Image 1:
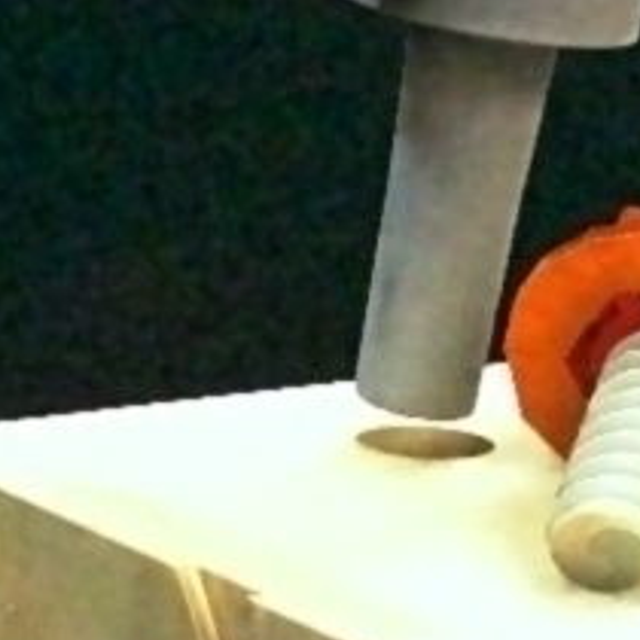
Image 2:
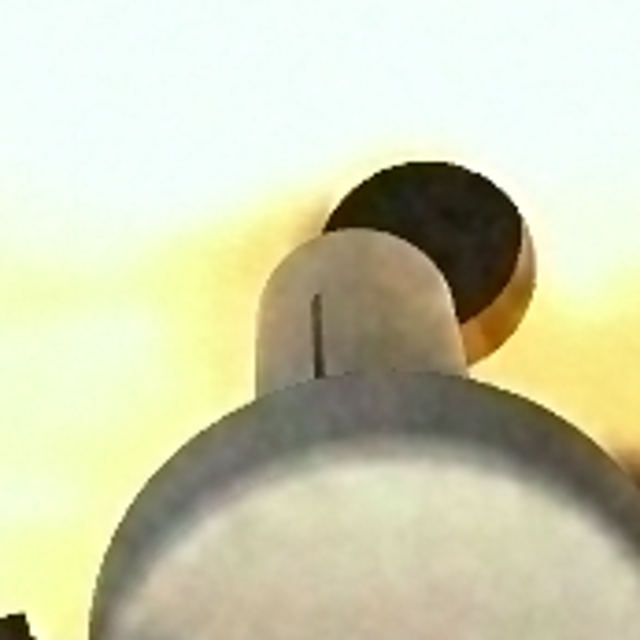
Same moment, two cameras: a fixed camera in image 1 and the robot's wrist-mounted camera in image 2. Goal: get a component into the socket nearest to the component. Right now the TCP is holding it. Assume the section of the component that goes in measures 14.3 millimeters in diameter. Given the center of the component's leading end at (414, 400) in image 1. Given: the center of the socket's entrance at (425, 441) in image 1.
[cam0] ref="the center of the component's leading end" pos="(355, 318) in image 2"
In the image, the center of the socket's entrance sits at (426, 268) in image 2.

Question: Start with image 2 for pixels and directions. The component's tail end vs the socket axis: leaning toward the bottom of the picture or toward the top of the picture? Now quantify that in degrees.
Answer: Down, 8.3 degrees
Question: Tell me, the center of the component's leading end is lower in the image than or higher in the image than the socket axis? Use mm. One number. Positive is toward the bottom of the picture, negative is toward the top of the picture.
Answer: +2.2
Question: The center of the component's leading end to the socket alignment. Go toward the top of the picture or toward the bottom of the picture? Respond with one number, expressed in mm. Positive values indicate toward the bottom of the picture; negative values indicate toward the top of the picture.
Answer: -2.2
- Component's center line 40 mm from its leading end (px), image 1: (479, 60)
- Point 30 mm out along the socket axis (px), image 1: (441, 188)
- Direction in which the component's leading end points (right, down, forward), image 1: [-0.14, 0.95, 0.29]
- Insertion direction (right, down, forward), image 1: [-0.04, 0.98, 0.20]
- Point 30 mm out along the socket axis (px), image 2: (453, 382)
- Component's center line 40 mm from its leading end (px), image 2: (381, 592)
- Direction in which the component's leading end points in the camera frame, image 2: [-0.03, -0.30, 0.95]
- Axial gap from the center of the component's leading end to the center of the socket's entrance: 6.1 mm
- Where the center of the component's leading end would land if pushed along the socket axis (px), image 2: (352, 297)
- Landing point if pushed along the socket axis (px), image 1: (410, 451)
